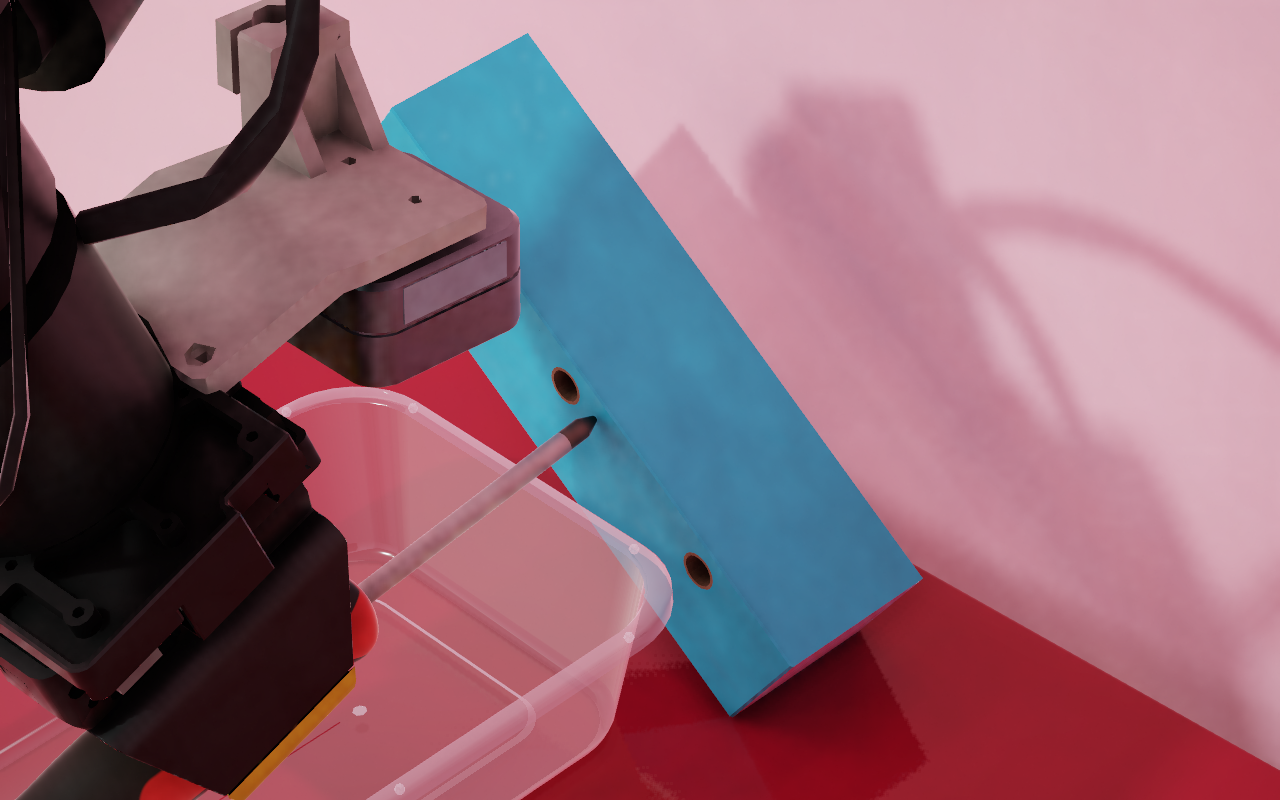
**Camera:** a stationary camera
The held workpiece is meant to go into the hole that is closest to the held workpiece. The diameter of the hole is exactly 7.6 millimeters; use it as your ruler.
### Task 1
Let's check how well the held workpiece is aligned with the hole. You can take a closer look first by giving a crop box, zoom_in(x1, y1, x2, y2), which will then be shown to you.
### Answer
zoom_in(470, 340, 650, 520)
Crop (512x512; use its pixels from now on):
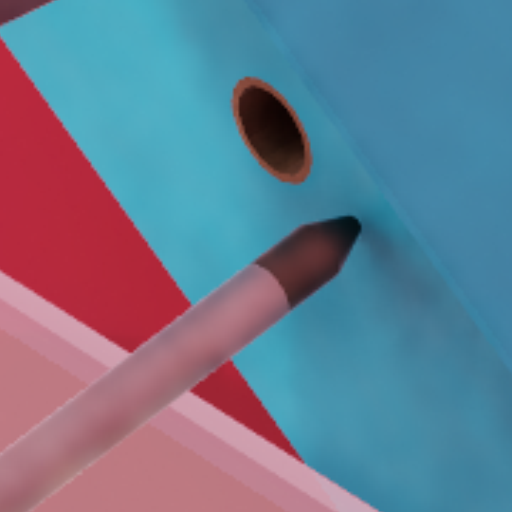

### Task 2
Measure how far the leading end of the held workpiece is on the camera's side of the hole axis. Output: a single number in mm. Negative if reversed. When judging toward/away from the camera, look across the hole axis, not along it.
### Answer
4.7

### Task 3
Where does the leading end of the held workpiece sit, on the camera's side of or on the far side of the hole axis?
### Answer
camera's side

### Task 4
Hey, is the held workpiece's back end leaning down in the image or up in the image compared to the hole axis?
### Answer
down

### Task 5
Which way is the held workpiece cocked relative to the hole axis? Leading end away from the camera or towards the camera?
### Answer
towards

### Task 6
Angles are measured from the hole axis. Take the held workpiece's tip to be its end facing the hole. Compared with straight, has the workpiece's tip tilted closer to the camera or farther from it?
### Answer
Closer to the camera.
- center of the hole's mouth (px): (271, 130)
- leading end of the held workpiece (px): (356, 221)
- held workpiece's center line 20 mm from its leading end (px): (163, 369)
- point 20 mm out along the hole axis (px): (73, 251)
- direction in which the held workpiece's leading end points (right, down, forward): [0.72, -0.55, 0.43]
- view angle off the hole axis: 60 degrees
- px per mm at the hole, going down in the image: 13.2

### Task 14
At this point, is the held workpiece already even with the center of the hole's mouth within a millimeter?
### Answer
yes
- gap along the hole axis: 0.6 mm
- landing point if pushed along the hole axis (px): (361, 218)
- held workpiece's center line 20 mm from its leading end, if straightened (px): (158, 344)
